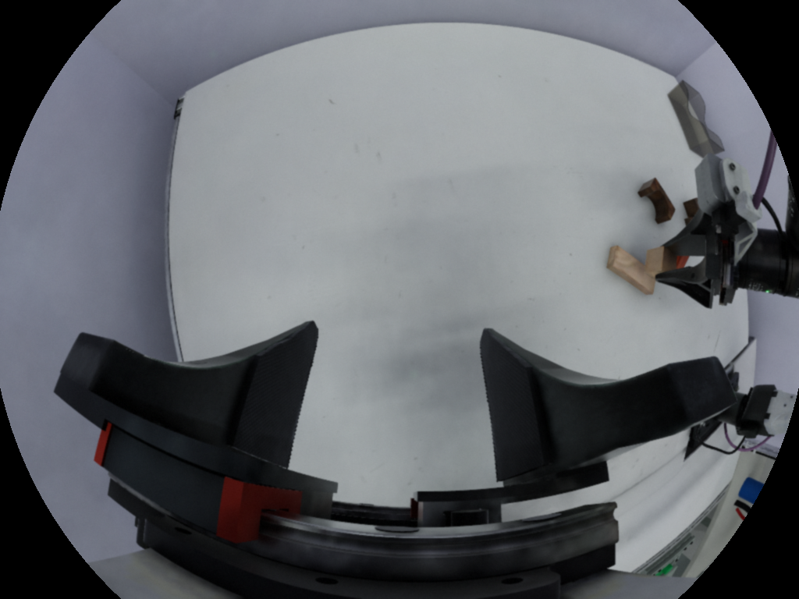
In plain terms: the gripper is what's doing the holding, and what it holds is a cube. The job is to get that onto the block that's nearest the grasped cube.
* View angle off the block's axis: 49°
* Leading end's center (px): (652, 266)
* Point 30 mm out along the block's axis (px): (652, 268)
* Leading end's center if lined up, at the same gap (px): (654, 267)

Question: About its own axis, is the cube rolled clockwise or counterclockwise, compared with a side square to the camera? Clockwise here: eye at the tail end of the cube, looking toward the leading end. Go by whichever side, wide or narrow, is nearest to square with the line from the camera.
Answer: Clockwise

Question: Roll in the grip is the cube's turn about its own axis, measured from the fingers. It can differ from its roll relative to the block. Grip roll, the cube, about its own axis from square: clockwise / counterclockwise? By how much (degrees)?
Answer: Clockwise, 2°
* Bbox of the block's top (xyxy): [613, 244, 656, 294]
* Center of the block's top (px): (636, 270)

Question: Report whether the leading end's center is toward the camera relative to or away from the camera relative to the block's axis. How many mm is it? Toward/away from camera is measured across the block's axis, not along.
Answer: Can't tell exactly from this view: somewhere between 12.0 mm toward and 2.0 mm toward. A closer look or another angle would help.

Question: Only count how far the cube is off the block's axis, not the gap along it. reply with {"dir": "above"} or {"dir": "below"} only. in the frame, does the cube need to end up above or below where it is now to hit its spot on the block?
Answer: {"dir": "below"}

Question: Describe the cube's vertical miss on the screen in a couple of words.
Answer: Too far up
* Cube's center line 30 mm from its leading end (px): (669, 263)

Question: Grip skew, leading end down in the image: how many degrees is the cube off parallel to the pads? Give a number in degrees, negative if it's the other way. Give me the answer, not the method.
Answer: 1
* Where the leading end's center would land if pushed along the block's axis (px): (634, 269)
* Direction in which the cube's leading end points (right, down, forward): [0.01, 0.03, 1.00]
